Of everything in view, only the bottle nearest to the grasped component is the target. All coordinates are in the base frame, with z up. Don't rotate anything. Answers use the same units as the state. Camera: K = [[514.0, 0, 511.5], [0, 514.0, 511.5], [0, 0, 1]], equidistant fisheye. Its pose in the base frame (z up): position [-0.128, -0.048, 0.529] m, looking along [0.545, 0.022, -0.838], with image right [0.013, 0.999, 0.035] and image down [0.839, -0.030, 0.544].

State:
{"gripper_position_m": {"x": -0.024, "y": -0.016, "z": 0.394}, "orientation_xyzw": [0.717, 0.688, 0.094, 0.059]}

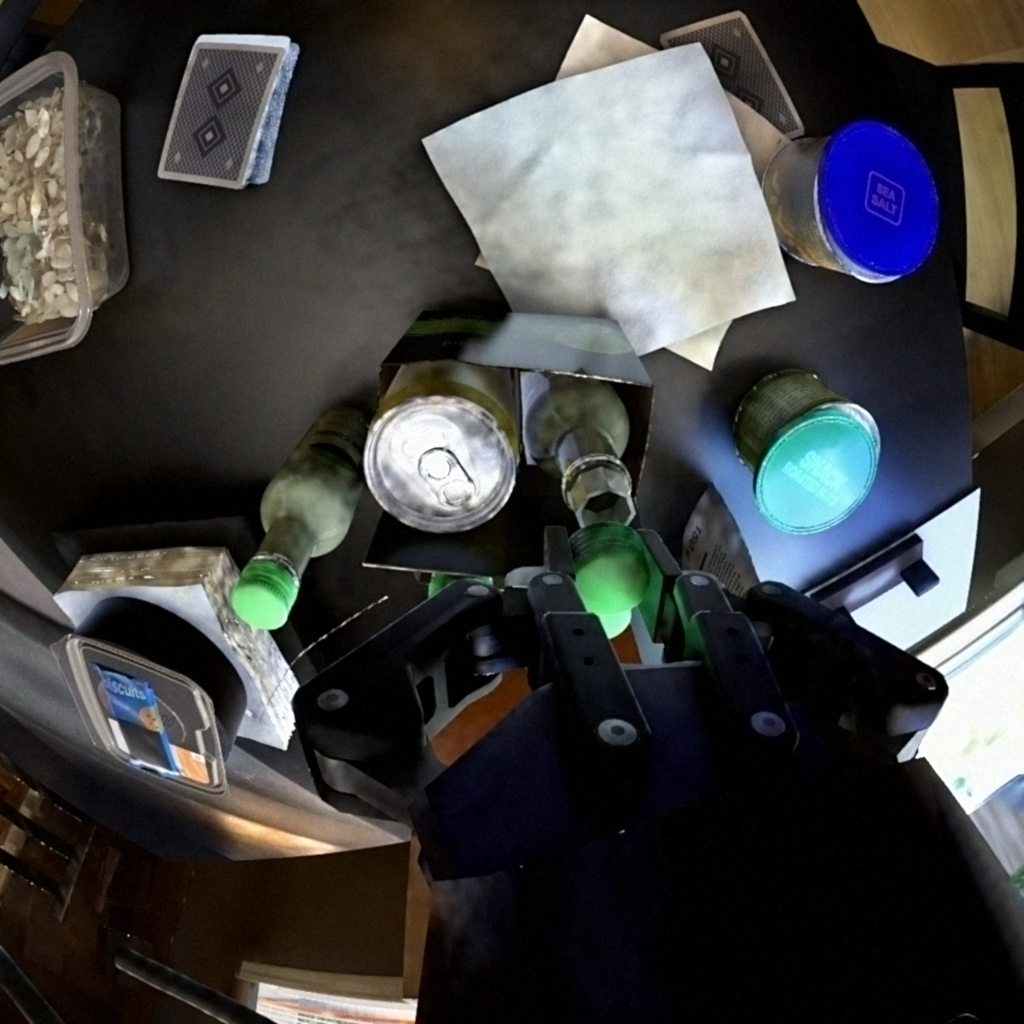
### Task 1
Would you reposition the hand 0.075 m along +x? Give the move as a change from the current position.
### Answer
{"x": 0.075, "y": 0.000, "z": 0.000}

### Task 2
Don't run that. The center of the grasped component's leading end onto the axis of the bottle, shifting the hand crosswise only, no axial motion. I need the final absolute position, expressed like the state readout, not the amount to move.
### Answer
{"x": -0.029, "y": -0.013, "z": 0.394}
